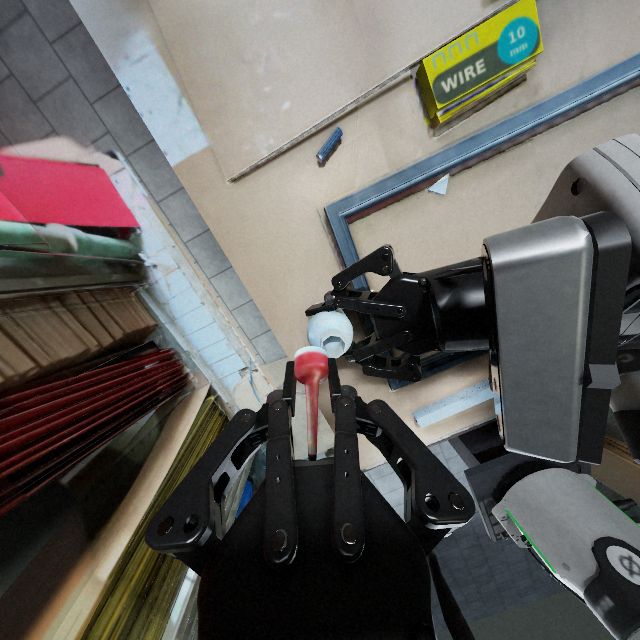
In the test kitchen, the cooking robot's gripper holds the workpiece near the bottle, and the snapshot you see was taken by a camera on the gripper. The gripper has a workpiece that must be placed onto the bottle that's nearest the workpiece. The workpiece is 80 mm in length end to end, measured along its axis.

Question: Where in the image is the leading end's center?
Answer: (311,357)

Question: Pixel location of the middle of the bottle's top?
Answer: (333,346)

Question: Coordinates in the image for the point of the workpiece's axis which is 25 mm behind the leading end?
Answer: (311,382)

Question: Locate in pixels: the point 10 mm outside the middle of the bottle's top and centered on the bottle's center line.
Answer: (334,351)

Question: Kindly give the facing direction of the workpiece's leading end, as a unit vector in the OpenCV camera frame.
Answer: [-0.05, -0.64, 0.77]

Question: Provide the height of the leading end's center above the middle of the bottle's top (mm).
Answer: 10.8

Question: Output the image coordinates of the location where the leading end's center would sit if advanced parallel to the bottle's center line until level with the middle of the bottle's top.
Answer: (311,352)

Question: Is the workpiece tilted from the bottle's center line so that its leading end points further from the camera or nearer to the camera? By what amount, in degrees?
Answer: 22.4° nearer

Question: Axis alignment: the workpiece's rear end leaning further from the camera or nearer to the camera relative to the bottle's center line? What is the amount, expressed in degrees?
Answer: 22.4° further
